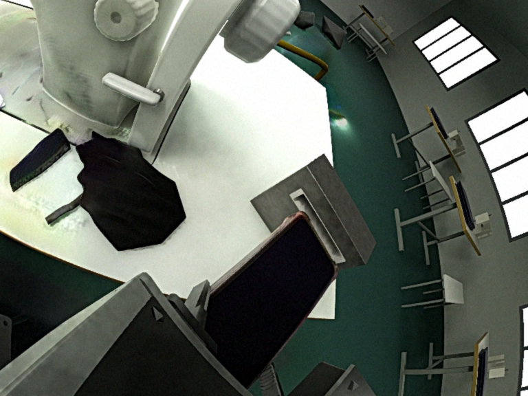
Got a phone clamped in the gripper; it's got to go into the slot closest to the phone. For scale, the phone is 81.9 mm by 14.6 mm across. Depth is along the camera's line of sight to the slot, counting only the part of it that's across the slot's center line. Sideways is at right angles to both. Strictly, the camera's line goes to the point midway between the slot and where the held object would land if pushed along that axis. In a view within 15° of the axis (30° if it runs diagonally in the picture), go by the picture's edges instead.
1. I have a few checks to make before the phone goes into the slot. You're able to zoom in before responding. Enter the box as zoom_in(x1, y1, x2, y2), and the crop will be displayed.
zoom_in(150, 140, 400, 390)
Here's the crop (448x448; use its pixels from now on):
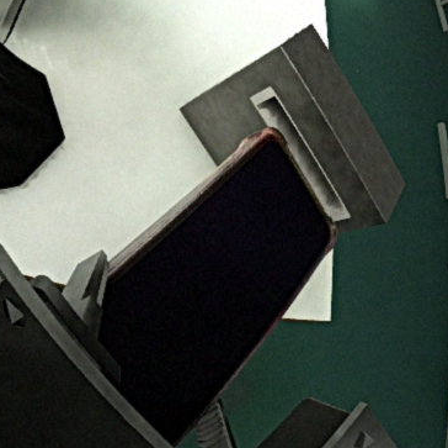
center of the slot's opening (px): (302, 158)
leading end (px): (301, 182)
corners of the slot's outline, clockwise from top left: (256, 105), (275, 95), (345, 210), (325, 215)
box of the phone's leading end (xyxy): [261, 127, 338, 230]
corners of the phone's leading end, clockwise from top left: (261, 134), (279, 127), (338, 227), (320, 230)
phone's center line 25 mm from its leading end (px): (280, 207)
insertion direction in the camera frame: [0.60, -0.42, 0.68]
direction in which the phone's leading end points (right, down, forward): [0.60, -0.42, 0.67]
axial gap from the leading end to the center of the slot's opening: 13.8 mm
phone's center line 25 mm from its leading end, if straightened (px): (280, 207)
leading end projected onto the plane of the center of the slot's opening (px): (311, 169)
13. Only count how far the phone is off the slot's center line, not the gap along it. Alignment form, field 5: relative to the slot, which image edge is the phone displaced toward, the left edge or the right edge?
Right edge
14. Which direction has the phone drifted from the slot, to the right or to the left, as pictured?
It has drifted to the right.
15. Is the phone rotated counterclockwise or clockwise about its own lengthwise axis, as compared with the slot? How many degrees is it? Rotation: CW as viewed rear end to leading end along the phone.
1 degree clockwise
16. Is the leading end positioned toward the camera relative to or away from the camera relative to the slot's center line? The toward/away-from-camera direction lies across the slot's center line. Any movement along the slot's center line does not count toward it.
away
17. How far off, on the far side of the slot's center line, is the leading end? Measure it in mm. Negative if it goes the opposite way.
2.0
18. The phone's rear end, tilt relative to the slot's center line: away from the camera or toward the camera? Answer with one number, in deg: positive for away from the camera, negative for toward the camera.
0
